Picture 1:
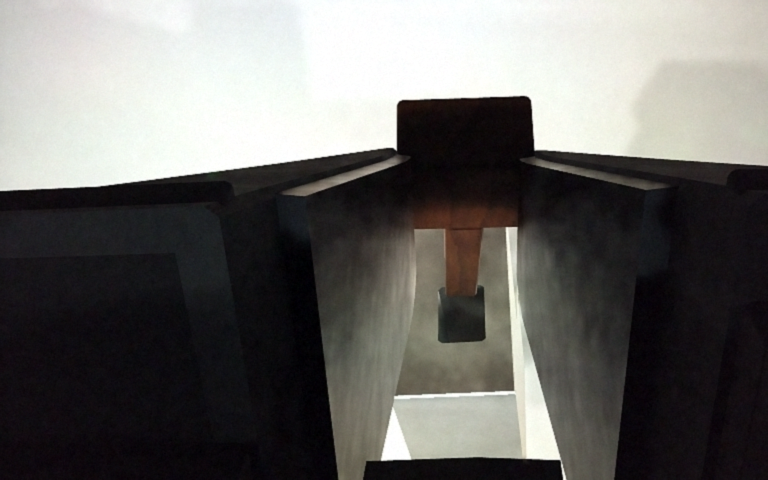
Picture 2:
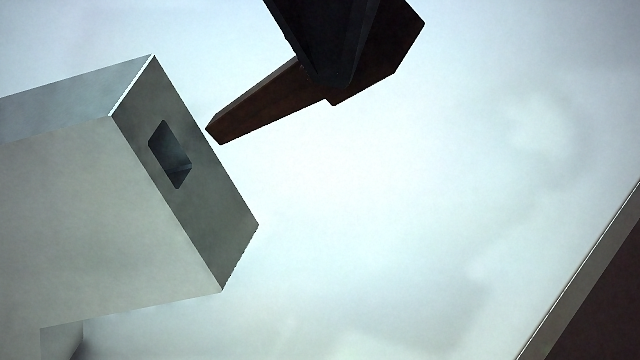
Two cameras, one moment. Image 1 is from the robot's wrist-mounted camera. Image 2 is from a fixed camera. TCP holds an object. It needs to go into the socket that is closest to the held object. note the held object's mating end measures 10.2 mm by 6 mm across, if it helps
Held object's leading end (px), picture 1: (460, 283)
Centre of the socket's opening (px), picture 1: (461, 313)
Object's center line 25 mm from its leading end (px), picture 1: (461, 234)
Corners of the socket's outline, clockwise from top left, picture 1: (438, 287), (483, 284), (485, 341), (438, 343)
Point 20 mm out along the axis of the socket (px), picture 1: (451, 257)
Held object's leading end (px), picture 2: (217, 130)
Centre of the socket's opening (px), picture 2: (170, 154)
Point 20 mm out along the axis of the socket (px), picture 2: (239, 137)
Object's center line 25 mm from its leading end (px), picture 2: (286, 90)
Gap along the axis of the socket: 16.6 mm
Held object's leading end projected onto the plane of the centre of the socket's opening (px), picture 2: (159, 145)
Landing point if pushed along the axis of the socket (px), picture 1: (468, 328)

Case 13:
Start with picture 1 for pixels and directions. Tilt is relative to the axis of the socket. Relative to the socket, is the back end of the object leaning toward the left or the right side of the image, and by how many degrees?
Toward the right side, 4 degrees

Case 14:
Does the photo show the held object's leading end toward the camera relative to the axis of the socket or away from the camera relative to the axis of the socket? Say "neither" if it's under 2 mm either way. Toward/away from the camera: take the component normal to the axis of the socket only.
Toward

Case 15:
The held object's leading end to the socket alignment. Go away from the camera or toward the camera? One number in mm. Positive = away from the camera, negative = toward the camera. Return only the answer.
4.0

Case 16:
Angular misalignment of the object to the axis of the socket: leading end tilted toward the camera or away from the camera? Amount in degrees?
16° away

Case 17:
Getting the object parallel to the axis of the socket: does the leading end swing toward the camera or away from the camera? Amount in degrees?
16° toward

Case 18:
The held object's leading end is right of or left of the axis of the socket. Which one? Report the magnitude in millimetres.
0.9 mm right
